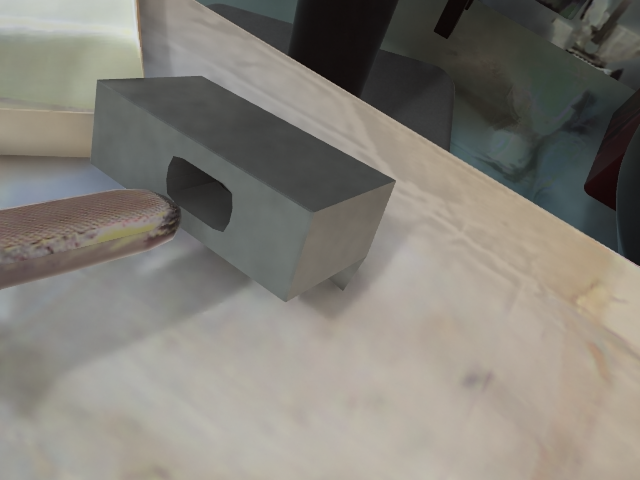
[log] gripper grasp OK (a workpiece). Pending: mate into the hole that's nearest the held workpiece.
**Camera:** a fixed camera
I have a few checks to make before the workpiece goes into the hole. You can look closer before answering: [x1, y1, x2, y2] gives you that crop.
[10, 10, 330, 330]
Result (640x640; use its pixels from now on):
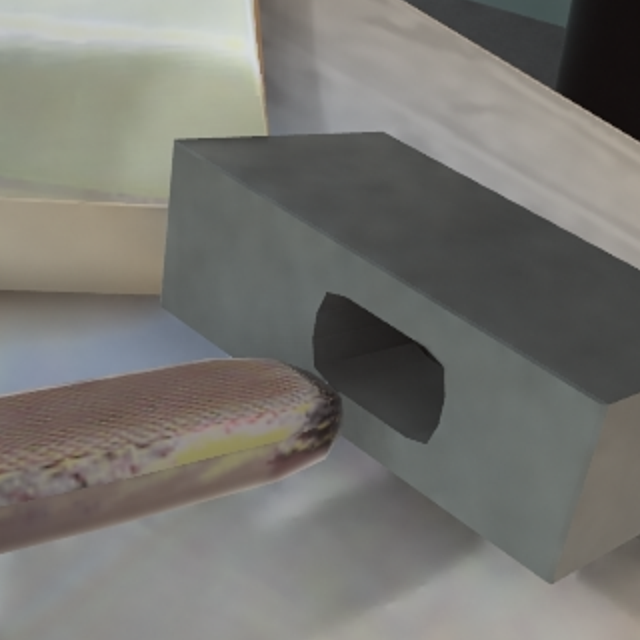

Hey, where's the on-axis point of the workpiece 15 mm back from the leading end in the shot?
(213, 423)

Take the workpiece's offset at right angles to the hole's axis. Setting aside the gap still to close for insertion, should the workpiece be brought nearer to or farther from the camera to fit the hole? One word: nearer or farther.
nearer

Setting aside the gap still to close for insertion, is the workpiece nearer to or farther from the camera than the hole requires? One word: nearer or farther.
farther

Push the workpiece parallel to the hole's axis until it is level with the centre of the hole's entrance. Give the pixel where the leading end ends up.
(373, 387)

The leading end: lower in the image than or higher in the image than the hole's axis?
Lower

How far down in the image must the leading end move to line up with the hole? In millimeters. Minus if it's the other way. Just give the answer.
-2.7

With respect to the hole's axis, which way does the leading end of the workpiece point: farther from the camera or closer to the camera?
Closer

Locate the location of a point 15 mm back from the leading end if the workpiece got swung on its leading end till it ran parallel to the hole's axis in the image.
(227, 429)

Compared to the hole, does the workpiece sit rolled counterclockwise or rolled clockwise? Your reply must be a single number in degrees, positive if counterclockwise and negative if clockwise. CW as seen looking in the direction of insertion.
9

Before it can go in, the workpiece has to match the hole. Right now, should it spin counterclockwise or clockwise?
clockwise

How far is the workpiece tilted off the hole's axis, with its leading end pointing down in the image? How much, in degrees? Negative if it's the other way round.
4

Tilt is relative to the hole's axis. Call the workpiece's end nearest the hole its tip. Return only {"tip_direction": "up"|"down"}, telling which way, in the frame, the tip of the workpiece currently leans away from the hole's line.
{"tip_direction": "down"}

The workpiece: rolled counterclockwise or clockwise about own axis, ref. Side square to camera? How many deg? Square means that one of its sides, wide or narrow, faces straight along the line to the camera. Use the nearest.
27° clockwise

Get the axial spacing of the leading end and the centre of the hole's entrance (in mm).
9.1

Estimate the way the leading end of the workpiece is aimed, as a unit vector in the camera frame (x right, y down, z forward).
[0.73, -0.22, 0.64]
